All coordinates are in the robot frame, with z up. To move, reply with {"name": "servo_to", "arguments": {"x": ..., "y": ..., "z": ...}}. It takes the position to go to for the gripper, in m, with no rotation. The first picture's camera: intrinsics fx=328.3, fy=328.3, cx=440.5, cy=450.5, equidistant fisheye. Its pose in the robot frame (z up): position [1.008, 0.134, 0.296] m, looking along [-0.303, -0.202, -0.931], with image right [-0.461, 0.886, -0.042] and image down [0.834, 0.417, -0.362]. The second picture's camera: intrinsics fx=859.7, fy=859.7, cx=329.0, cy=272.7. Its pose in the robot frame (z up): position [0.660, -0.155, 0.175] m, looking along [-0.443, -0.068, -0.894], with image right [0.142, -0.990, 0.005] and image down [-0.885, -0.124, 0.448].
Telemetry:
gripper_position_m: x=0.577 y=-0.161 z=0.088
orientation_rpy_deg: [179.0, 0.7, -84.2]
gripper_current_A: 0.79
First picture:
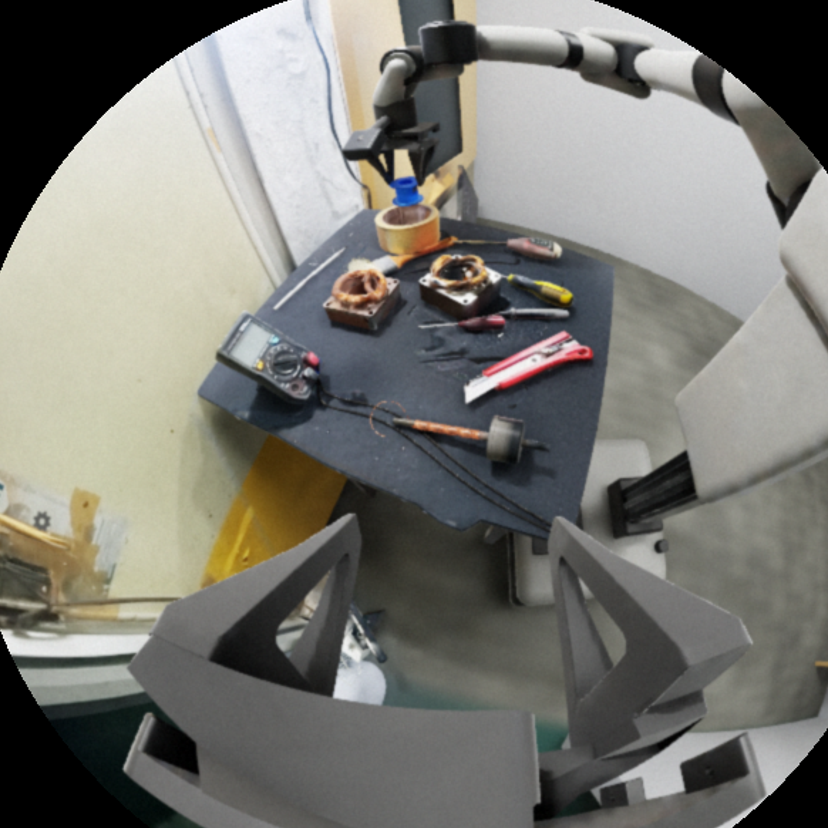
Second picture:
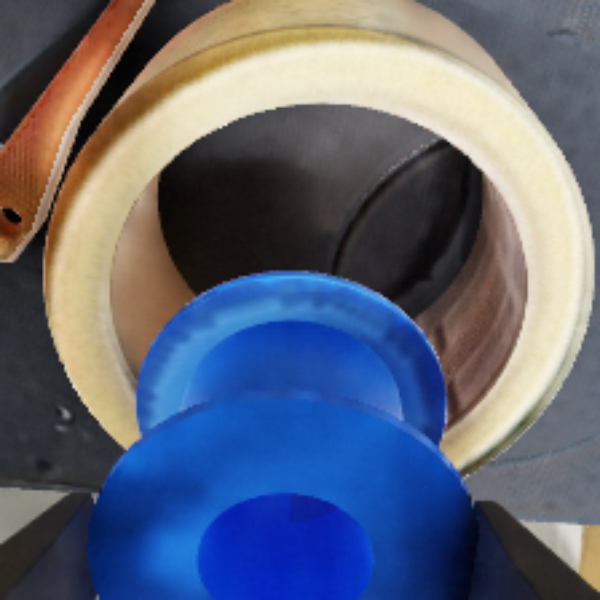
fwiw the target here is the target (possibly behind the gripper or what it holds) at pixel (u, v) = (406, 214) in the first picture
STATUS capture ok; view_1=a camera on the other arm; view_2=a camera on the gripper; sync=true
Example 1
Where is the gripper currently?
x=0.577 y=-0.161 z=0.088
